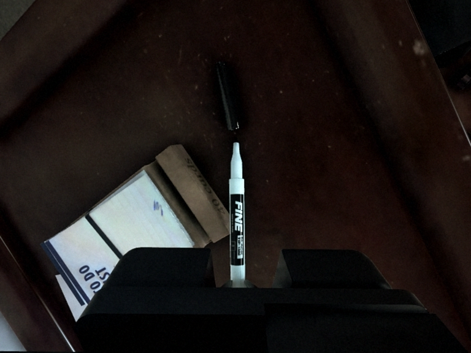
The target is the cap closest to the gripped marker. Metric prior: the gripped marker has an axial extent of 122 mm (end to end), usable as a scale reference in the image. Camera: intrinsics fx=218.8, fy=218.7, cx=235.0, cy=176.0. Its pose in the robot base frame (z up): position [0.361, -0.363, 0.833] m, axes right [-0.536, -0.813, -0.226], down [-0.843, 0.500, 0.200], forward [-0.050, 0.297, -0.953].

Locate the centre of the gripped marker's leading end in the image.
(236, 136)
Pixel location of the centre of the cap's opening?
(234, 129)
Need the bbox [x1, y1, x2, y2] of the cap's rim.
[228, 128, 240, 130]
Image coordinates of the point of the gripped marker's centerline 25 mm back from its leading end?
(236, 168)
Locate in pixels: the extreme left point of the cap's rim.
(228, 130)
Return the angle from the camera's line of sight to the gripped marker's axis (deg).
69.8°
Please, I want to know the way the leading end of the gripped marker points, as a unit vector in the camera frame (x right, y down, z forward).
[-0.01, -0.99, 0.17]
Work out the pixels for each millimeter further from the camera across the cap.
0.1
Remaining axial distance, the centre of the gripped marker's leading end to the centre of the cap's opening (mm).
5.2 mm
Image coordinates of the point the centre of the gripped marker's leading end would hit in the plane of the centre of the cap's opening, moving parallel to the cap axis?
(234, 129)
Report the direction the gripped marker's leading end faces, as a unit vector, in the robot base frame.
[0.83, -0.43, -0.36]
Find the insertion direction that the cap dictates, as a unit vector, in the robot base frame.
[0.93, -0.36, 0.02]
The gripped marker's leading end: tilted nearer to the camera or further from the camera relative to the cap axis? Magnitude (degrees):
Can't tell exactly from this view: probably between 15.0° nearer and 25.0° further. A closer look or another angle would help.
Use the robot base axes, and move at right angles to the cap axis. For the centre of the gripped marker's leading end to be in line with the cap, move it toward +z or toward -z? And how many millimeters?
Hard to tell from this view: somewhere between 6.0 mm -z and 8.0 mm +z. A closer look or another angle would help.
